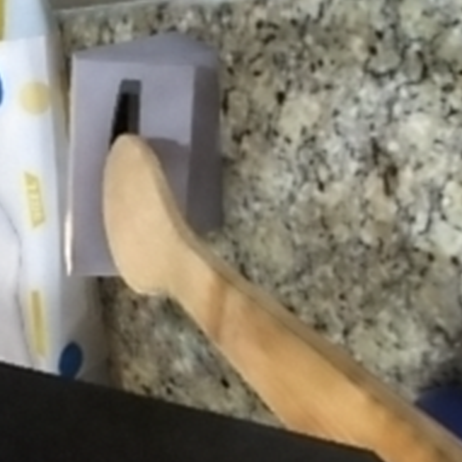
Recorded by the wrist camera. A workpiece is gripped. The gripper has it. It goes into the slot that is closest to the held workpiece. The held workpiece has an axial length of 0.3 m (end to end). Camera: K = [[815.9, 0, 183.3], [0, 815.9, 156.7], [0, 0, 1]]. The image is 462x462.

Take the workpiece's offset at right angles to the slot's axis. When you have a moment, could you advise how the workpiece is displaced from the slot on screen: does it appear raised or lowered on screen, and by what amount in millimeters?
Lowered, 10 mm

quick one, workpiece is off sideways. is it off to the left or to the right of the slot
to the left

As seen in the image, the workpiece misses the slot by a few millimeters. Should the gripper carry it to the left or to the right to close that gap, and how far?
To the right, 8 mm

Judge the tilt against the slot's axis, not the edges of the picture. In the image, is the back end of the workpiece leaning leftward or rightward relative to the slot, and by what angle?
Rightward, 9°

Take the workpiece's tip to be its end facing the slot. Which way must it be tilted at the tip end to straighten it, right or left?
right

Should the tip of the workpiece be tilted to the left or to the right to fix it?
The tip should be tilted to the right.
